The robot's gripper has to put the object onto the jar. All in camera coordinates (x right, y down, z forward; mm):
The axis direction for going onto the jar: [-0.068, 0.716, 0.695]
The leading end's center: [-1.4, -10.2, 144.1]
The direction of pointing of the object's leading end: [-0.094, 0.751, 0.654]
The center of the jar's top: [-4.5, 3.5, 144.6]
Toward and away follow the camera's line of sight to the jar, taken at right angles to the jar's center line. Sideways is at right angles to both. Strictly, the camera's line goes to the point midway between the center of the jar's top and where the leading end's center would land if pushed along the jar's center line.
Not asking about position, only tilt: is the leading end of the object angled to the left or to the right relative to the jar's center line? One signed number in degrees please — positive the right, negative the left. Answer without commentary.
-1
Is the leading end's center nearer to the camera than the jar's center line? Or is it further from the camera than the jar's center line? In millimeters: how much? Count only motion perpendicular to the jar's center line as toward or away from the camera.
further, 9.3 mm
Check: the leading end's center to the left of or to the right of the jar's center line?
right
